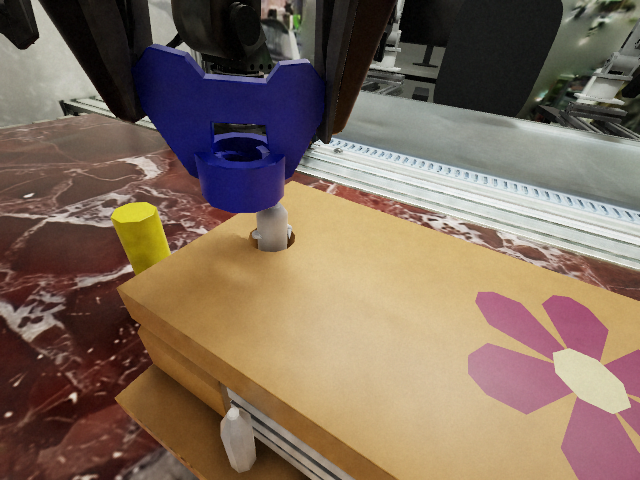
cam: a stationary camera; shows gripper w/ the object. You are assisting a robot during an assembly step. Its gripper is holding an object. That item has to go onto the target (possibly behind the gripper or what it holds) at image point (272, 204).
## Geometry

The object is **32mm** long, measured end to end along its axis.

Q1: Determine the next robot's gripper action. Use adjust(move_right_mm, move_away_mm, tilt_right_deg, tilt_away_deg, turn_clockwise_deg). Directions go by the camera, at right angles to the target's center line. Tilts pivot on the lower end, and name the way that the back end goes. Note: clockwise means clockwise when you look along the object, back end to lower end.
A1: adjust(7.3, -0.4, 0, 4, 0)
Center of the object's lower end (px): [244, 191]
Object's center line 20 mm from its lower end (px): [238, 115]
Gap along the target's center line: 3.9 mm
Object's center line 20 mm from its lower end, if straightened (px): [238, 114]
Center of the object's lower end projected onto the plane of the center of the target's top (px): [245, 204]
